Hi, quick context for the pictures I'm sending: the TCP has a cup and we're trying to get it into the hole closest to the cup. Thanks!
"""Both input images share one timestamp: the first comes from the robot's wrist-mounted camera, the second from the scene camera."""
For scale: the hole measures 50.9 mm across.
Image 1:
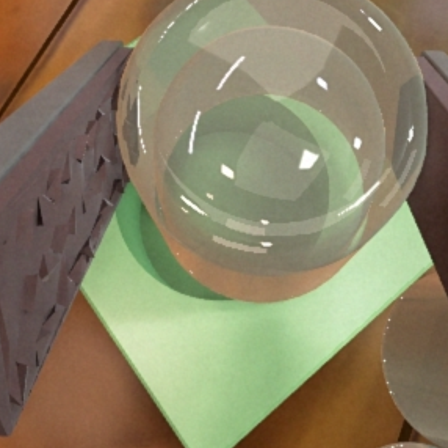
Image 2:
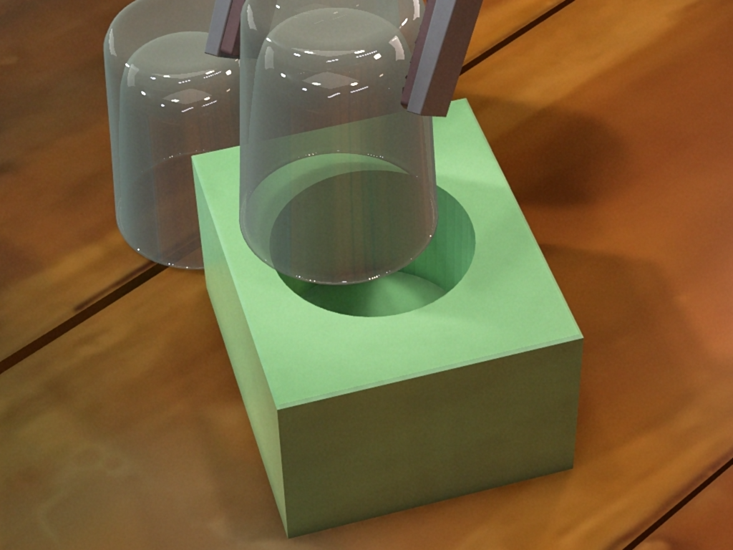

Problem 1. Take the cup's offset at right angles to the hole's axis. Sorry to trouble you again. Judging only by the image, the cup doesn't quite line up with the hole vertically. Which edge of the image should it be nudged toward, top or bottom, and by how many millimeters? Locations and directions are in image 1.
Top, 1.4 mm
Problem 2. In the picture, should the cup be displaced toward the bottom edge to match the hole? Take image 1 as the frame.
No
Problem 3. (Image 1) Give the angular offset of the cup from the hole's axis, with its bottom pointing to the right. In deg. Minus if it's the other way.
0.1
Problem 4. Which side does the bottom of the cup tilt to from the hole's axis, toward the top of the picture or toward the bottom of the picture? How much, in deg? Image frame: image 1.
1.8 degrees up
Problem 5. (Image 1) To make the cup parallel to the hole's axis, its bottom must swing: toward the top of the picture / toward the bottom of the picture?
down
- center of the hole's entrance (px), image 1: (222, 187)
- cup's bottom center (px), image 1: (263, 190)
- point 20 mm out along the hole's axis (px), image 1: (218, 165)
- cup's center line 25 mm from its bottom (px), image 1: (265, 165)
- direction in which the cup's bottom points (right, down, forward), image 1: [-0.03, 0.33, 0.94]
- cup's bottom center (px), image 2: (338, 216)
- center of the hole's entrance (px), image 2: (372, 241)
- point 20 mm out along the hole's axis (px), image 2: (370, 182)
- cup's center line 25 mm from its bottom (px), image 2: (336, 140)
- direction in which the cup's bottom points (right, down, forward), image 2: [0.01, 0.71, 0.70]
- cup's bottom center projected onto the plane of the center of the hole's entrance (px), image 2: (339, 227)
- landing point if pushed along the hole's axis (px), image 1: (262, 193)
